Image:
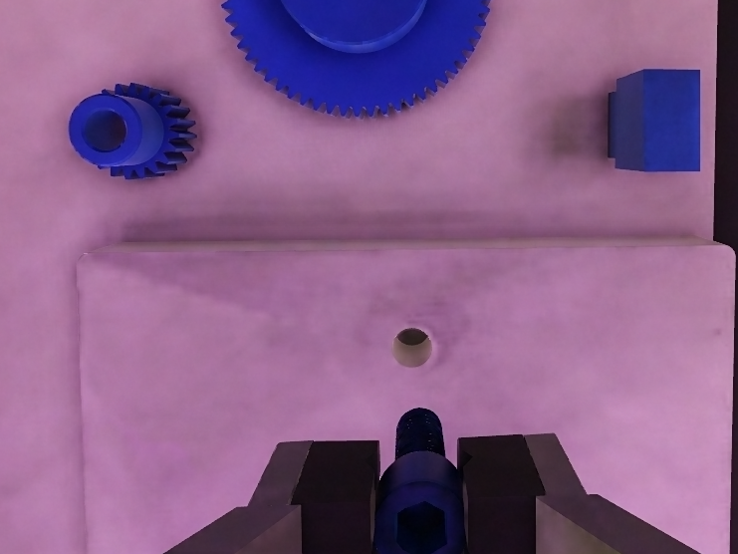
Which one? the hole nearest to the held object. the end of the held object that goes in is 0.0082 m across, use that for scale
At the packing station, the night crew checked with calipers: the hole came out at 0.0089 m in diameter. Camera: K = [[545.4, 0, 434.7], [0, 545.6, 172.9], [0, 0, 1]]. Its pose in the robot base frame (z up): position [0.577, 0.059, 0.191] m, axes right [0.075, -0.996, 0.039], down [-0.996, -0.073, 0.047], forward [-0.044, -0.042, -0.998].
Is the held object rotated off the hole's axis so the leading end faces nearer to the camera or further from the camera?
further
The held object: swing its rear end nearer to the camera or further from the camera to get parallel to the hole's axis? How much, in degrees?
further, 2°
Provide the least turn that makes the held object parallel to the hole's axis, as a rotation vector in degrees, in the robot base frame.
[1, -2, 0]
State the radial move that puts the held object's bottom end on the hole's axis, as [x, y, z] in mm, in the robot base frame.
[4.5, 1.7, 0.0]
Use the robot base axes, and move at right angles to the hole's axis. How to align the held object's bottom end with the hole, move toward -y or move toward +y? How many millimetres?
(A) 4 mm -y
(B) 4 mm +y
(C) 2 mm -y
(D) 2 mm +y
D
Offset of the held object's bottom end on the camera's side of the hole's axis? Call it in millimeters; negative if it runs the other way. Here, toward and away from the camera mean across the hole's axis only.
-5
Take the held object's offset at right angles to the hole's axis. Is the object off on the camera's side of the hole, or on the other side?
the other side
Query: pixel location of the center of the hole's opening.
(412, 347)
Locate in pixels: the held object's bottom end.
(419, 428)
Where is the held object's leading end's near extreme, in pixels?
(419, 405)
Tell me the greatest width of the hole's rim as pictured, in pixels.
39 px
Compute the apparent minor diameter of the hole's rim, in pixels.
38 px
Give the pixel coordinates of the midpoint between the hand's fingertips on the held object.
(418, 478)
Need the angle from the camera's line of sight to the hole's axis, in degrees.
20°
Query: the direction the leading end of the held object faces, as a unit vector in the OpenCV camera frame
[-0.03, -0.01, 1.00]
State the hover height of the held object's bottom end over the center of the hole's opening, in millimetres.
27 mm
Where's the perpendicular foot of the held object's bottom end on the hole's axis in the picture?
(411, 403)
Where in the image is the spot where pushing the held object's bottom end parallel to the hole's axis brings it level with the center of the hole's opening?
(418, 367)
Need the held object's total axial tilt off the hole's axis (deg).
2°
